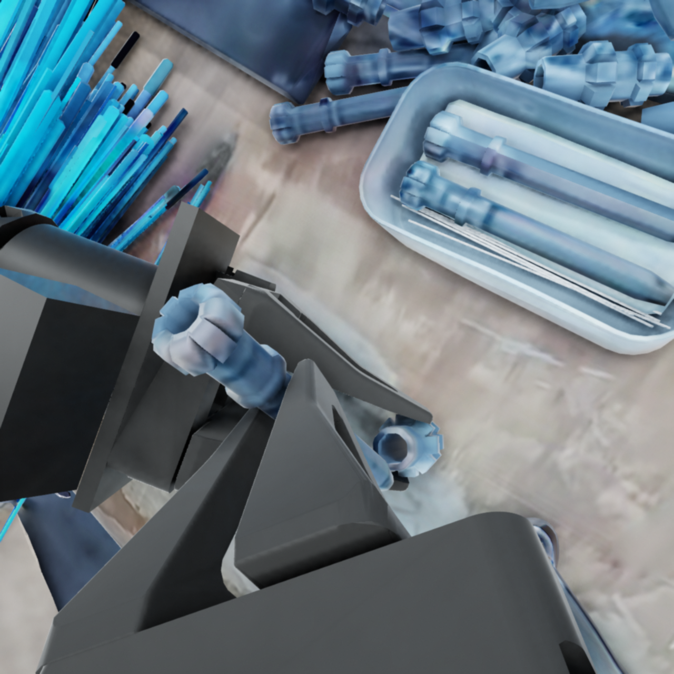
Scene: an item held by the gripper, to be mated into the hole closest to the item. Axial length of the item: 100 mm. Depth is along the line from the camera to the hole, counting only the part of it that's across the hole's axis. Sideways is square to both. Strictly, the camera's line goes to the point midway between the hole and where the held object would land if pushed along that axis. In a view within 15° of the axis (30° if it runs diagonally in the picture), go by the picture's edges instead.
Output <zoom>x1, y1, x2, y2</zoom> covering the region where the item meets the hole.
<zoom>310, 410, 460, 560</zoom>
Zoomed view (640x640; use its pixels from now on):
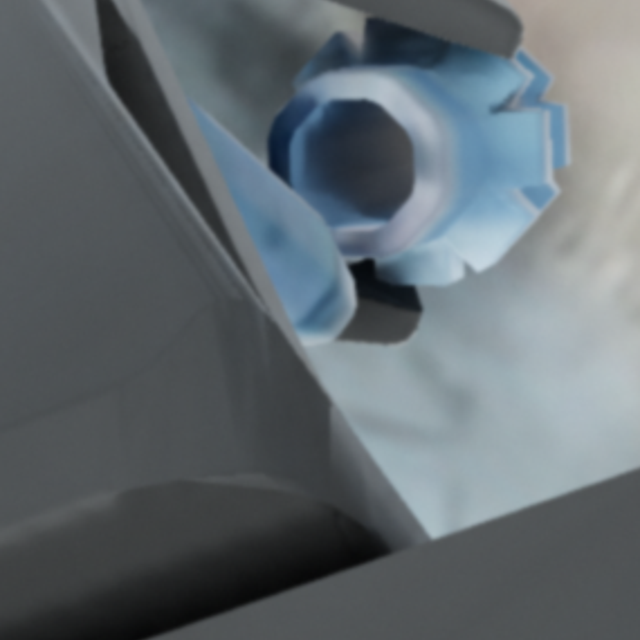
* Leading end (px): (315, 301)
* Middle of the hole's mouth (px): (351, 164)
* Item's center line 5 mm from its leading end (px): (288, 280)
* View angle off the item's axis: 30°
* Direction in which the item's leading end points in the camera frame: [0.45, 0.51, 0.73]
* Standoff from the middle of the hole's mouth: 8.7 mm
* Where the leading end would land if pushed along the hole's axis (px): (350, 287)
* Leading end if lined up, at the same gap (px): (316, 174)
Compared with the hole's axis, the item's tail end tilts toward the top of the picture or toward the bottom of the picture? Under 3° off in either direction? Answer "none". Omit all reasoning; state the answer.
Up
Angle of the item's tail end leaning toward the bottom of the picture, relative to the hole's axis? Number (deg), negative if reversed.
-26
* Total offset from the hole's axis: 9.5 mm
